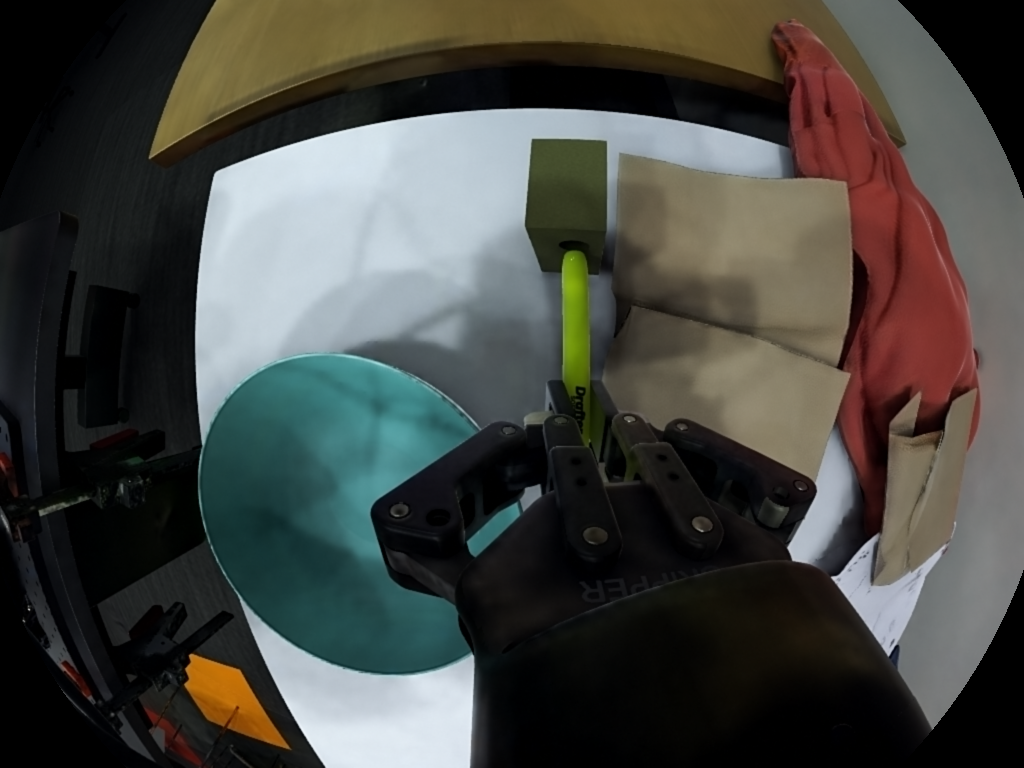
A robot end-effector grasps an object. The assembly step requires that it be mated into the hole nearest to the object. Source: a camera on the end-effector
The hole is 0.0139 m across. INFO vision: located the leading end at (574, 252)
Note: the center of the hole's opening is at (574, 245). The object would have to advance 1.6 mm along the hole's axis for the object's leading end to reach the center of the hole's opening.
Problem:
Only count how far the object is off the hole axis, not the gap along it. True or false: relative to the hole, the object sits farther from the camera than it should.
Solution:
True

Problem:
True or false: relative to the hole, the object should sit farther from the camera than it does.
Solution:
False

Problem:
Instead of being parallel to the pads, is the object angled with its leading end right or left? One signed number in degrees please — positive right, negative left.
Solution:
0

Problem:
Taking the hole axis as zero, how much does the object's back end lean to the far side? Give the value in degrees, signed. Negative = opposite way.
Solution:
-1

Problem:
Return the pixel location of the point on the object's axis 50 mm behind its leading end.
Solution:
(576, 360)

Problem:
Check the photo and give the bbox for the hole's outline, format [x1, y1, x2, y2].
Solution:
[558, 240, 589, 250]

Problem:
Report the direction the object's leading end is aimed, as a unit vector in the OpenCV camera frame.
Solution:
[0.00, -1.00, 0.00]

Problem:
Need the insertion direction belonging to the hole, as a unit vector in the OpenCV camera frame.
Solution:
[0.08, -1.00, -0.03]

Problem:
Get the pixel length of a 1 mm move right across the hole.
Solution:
2.2

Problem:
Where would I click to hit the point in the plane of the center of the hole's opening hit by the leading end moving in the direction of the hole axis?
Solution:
(574, 249)

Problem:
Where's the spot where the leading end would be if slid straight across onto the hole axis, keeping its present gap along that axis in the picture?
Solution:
(574, 249)

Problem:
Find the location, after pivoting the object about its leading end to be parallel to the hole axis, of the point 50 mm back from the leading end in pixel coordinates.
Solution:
(567, 360)

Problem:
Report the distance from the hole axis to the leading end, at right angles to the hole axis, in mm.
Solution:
4.8 mm
